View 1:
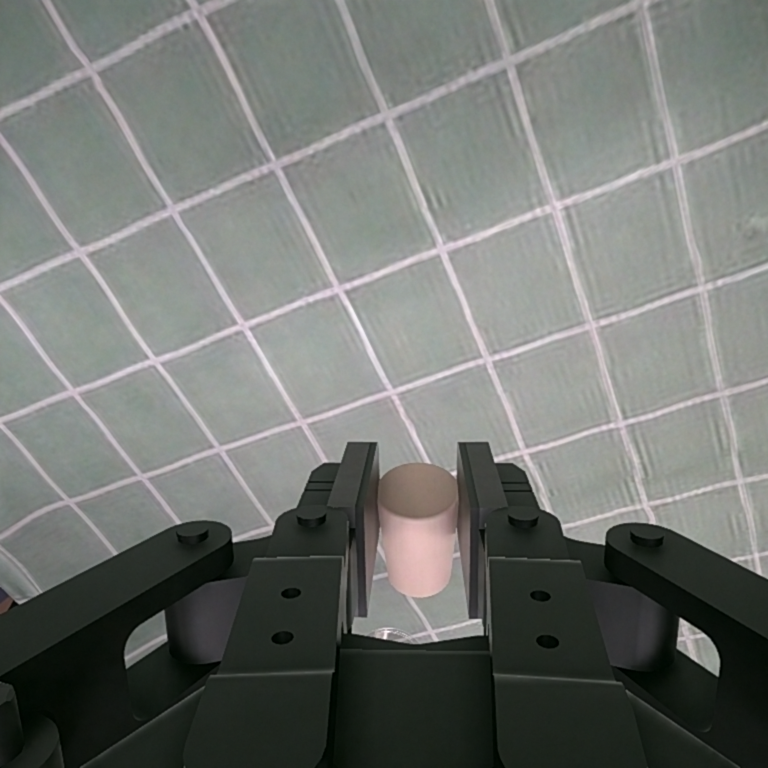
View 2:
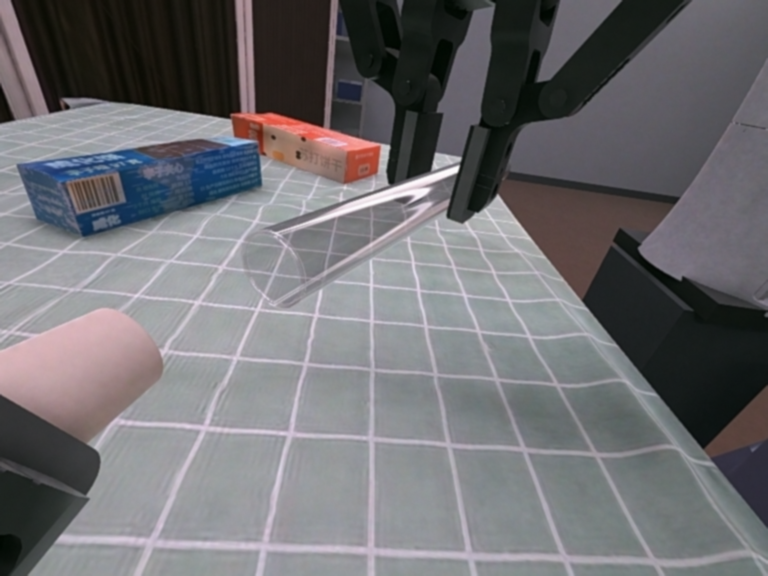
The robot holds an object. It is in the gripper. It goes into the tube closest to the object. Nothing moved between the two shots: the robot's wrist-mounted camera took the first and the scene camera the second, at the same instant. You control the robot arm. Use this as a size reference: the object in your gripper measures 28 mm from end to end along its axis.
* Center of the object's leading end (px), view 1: (419, 573)
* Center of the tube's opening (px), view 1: (391, 658)
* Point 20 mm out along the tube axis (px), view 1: (404, 611)
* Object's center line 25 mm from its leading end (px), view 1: (418, 498)
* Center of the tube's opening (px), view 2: (270, 271)
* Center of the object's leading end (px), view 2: (129, 345)
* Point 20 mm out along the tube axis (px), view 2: (192, 307)
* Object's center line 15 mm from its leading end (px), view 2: (31, 407)
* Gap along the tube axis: 31 mm
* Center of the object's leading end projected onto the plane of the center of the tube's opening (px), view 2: (265, 279)
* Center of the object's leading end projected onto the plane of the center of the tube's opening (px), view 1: (398, 649)
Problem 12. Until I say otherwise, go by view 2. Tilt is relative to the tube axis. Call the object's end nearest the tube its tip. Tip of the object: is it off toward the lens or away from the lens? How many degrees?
Away from the lens, 9°
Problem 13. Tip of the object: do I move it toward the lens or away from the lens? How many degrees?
Toward the lens, 9°
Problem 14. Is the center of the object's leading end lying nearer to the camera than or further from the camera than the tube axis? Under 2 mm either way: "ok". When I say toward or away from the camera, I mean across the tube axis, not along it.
Further
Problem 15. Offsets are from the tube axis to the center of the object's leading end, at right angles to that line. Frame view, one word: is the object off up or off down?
down
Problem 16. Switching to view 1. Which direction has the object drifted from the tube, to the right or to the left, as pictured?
It has drifted to the right.
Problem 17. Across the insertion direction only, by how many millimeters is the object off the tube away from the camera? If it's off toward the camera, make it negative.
+3 mm
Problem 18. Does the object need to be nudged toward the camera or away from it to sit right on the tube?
Toward it
